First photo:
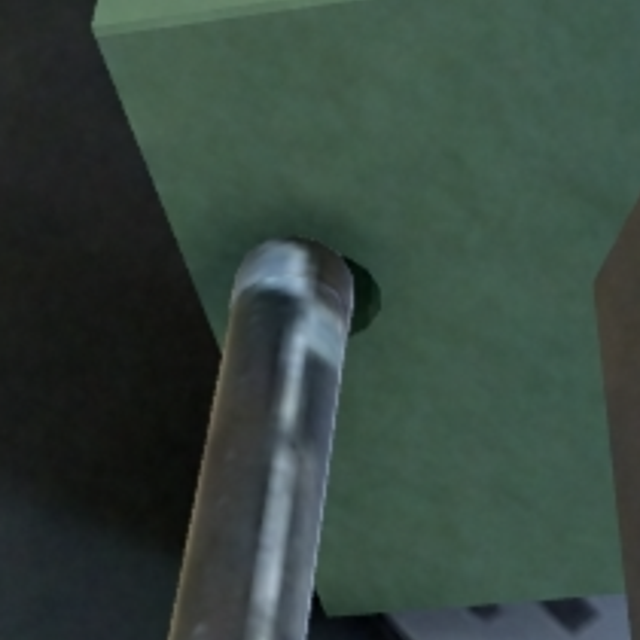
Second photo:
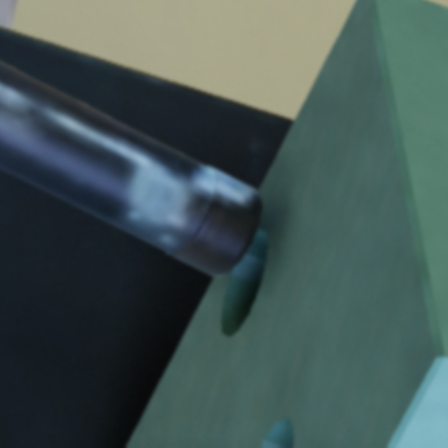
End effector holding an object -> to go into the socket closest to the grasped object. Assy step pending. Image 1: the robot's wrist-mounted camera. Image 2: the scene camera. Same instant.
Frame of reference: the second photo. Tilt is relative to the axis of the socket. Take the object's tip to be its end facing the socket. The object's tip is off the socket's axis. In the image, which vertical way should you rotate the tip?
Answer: Up
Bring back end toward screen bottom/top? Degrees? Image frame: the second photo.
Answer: Toward screen bottom, 7.4°
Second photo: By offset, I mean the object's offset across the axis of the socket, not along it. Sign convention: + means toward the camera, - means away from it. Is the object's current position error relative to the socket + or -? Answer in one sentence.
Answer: The error is +.
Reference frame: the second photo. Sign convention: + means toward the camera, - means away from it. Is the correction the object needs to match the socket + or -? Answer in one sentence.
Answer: The correction is -.
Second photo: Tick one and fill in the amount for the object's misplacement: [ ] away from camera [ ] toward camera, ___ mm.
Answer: Toward camera, 2.8 mm
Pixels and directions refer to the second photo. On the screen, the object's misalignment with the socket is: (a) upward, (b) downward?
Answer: (a) upward
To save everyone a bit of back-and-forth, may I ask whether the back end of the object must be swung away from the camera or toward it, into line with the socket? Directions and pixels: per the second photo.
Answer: Away
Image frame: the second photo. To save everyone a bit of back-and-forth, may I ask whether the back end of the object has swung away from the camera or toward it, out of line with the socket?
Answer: Toward
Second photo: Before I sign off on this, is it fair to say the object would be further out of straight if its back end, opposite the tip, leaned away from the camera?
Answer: No
